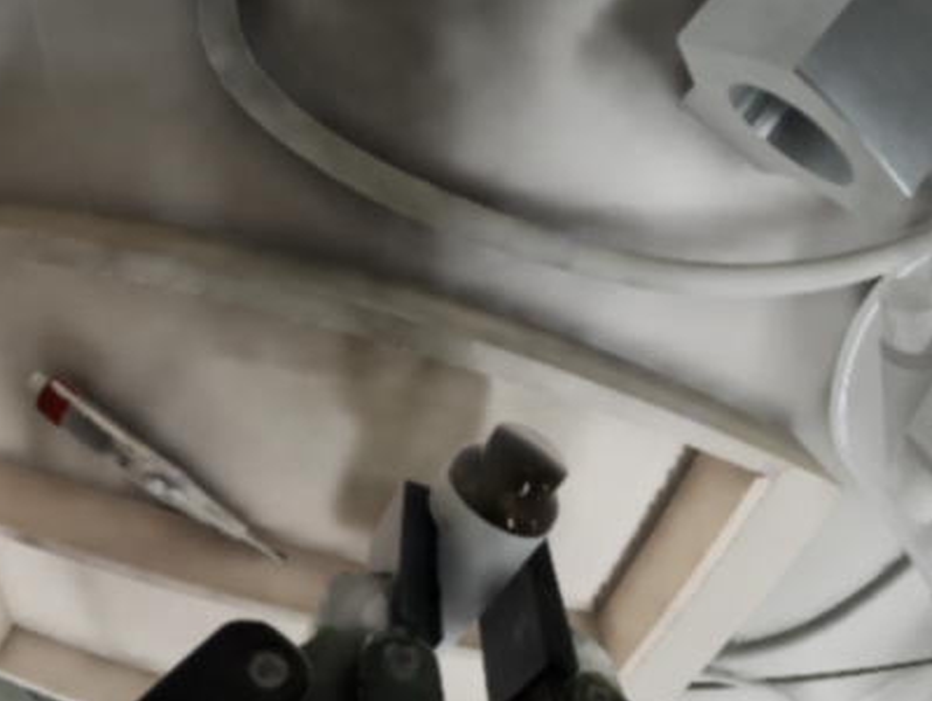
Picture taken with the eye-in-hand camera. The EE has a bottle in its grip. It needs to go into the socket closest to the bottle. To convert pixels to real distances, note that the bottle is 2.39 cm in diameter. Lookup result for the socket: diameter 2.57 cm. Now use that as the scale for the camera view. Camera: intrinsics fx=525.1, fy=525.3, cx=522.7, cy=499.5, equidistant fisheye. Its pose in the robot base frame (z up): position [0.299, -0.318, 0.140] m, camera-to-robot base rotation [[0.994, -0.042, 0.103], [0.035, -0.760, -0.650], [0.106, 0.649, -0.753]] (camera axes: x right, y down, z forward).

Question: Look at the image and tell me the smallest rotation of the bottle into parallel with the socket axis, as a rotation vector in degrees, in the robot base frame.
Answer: [1, -1, 0]
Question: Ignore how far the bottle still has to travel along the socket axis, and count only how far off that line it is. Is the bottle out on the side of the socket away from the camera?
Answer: No
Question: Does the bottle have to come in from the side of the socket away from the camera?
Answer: No
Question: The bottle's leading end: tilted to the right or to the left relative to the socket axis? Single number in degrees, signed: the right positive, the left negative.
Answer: -1
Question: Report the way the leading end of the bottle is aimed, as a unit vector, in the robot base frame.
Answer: [0.50, 0.87, -0.03]
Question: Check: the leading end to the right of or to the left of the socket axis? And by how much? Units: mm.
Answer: 1.9 mm left
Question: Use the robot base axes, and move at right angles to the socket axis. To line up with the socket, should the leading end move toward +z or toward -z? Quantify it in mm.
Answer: 4.4 mm -z
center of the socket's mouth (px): [790, 134]
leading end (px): [532, 449]
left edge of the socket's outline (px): [727, 89]
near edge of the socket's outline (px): [807, 115]
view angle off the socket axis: 71 deg
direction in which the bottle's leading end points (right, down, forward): [0.52, -0.70, -0.49]
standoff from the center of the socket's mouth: 73.3 mm
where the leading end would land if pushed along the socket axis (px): [788, 119]
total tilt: 2 deg
